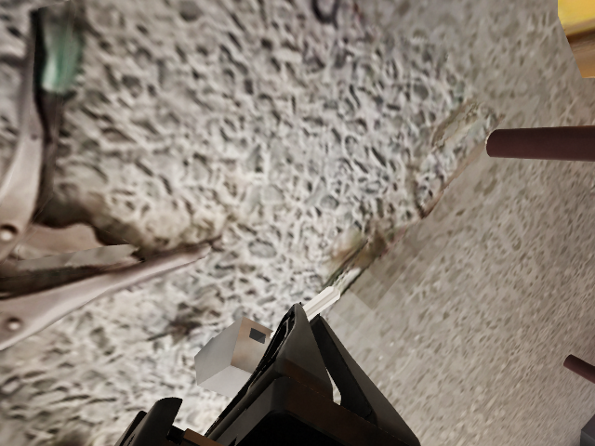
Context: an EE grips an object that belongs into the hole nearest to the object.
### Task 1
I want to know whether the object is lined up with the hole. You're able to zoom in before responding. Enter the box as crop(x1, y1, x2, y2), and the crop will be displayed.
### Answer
crop(210, 300, 310, 400)
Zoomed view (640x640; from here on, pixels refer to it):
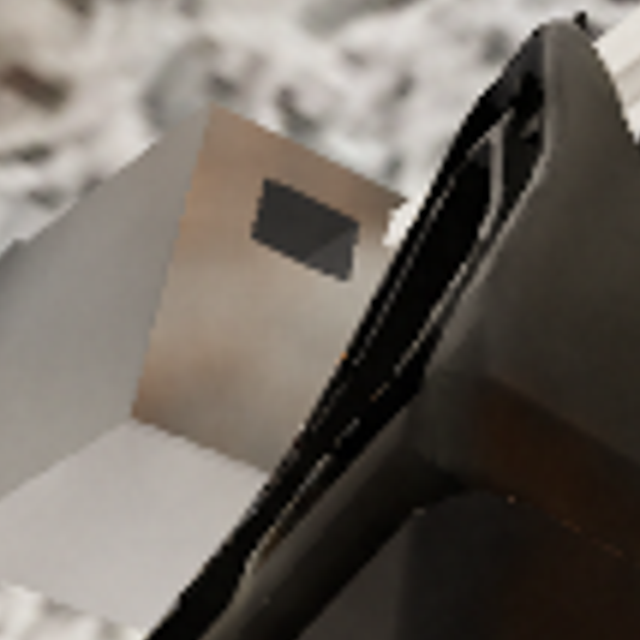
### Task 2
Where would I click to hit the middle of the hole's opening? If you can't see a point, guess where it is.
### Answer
x=306, y=230
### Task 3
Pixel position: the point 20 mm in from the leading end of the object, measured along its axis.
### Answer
x=509, y=165
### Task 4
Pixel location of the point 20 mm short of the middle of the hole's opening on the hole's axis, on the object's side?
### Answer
x=427, y=151
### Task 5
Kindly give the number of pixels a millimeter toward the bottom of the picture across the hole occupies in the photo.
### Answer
10.7
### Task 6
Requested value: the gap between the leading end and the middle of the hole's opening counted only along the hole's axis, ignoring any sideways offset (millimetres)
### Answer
1.9
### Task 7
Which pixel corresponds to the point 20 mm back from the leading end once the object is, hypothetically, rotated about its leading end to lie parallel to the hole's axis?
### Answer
x=532, y=165
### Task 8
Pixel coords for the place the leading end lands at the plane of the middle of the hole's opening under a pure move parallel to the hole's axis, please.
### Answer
x=397, y=249
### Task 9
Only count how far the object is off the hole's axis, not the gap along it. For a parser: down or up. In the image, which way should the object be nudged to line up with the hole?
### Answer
up
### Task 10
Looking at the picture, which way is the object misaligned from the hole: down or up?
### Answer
Down
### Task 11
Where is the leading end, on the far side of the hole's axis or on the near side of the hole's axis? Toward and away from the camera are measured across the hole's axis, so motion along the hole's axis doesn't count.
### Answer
far side
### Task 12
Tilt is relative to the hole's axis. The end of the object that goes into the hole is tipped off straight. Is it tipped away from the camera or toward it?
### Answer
away
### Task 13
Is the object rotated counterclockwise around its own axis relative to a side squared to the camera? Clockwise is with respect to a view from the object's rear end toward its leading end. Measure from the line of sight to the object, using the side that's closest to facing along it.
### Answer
yes
